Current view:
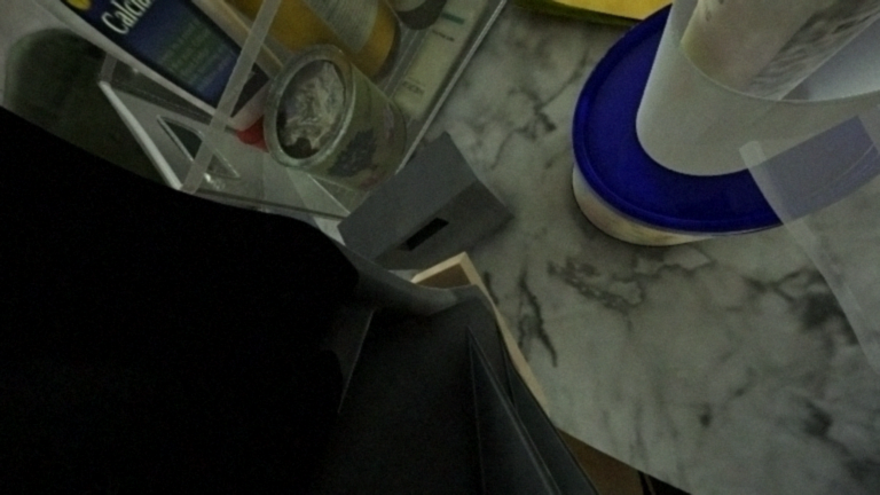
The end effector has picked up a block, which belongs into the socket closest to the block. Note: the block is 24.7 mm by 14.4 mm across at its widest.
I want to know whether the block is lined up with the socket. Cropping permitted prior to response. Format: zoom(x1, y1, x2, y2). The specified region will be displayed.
zoom(340, 140, 500, 300)
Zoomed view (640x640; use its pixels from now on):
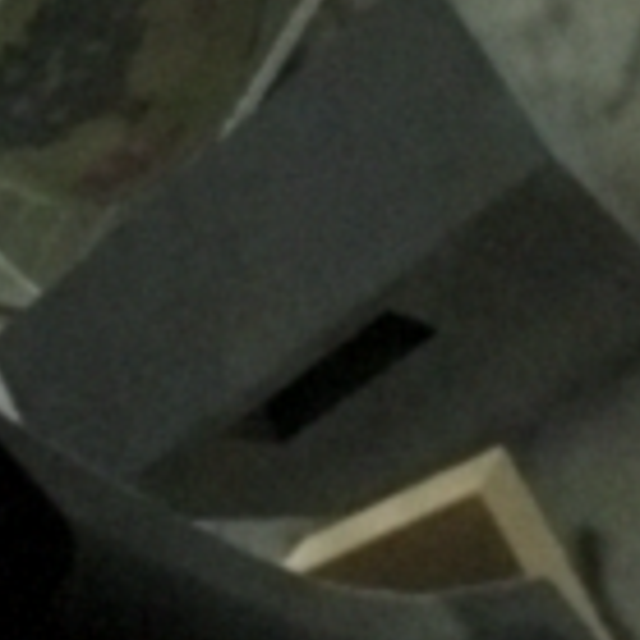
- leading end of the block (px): (381, 516)
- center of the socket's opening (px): (330, 382)
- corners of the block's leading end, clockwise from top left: (303, 538), (502, 443), (477, 488), (254, 592)
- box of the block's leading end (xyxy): [254, 443, 502, 592]
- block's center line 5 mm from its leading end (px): (406, 559)
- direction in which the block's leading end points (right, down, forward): [-0.49, -0.87, -0.12]
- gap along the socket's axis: 20.4 mm
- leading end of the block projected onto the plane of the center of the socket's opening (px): (288, 347)

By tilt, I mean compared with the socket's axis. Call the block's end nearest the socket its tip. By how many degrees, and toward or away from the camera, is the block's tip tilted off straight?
23 degrees, toward the camera.

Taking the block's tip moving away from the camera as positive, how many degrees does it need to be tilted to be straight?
23°

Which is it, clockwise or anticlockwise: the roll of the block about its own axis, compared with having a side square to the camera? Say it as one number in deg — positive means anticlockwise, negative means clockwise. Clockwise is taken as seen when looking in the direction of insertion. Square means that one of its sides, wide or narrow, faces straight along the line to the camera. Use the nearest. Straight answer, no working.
23

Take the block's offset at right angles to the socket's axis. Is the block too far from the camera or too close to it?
Too close to the camera, by 15.6 mm.

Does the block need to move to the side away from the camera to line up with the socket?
Yes
